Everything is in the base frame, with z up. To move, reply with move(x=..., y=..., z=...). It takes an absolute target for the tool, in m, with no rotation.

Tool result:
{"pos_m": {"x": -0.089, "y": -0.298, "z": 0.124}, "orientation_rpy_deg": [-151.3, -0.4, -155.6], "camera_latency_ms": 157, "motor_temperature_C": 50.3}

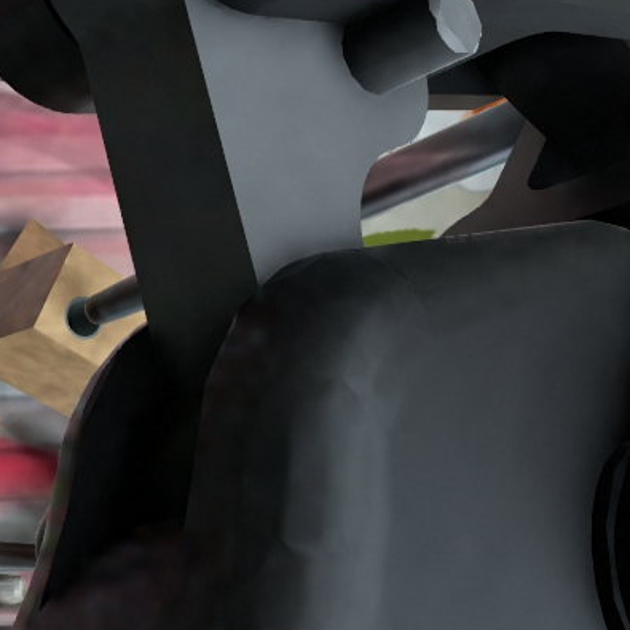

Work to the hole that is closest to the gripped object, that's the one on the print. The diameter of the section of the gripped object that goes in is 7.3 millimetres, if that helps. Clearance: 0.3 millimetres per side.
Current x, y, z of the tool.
{"x": -0.089, "y": -0.298, "z": 0.124}
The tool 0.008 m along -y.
move(x=-0.089, y=-0.306, z=0.124)
